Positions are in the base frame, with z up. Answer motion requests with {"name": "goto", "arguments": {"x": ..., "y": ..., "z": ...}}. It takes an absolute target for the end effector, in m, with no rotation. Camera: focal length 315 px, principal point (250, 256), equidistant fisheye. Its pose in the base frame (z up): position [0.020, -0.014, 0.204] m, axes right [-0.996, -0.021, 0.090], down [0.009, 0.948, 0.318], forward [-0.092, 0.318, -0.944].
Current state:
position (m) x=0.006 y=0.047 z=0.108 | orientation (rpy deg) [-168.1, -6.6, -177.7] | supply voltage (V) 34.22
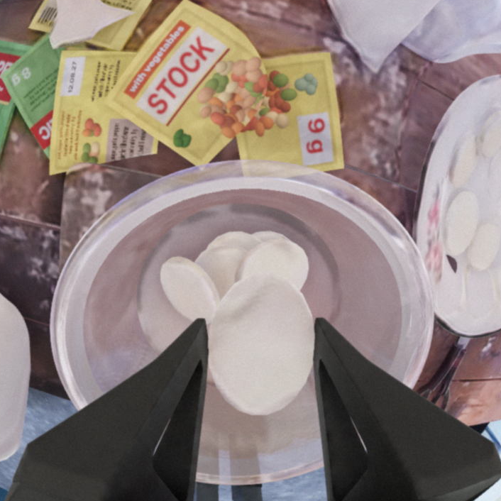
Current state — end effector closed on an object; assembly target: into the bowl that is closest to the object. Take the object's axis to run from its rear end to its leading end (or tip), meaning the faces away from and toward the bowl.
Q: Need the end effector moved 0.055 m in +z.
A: {"name": "goto", "arguments": {"x": 0.006, "y": 0.047, "z": 0.163}}
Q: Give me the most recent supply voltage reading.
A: 34.22 V
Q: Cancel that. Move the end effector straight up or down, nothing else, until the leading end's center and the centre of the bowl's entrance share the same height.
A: {"name": "goto", "arguments": {"x": 0.006, "y": 0.047, "z": 0.102}}
